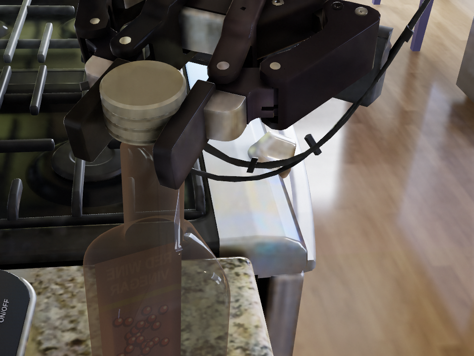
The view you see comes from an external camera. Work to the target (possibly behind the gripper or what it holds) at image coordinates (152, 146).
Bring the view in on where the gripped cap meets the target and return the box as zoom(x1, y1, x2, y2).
zoom(90, 50, 230, 190)
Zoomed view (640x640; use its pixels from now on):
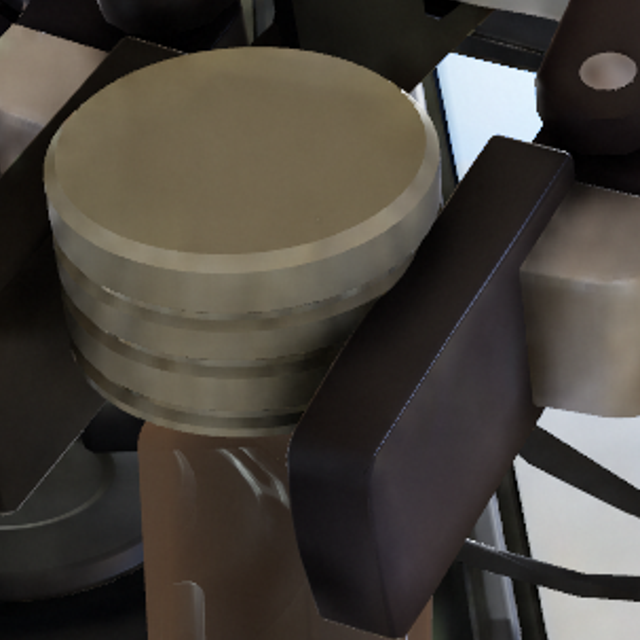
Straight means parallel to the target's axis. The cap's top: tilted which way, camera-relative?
Toward the camera.
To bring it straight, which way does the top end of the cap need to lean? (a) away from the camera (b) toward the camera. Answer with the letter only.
a
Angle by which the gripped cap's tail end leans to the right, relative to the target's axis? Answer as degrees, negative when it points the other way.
-4
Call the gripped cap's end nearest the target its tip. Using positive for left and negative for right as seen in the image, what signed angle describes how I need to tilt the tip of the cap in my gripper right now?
4°
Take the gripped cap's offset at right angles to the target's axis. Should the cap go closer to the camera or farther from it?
Farther
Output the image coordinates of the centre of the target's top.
(286, 441)
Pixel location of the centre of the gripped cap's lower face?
(259, 319)
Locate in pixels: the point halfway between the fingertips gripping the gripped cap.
(137, 485)
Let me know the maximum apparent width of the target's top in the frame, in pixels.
298
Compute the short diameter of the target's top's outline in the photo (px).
153
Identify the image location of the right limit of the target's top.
(435, 438)
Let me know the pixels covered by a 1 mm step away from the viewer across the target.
6.1
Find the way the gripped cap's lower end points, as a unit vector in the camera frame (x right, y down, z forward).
[-0.01, 0.74, 0.67]
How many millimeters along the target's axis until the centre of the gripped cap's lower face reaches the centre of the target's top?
12 mm
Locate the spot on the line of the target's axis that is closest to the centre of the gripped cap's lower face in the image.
(284, 313)
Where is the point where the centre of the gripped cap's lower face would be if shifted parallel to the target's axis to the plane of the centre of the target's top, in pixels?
(262, 447)
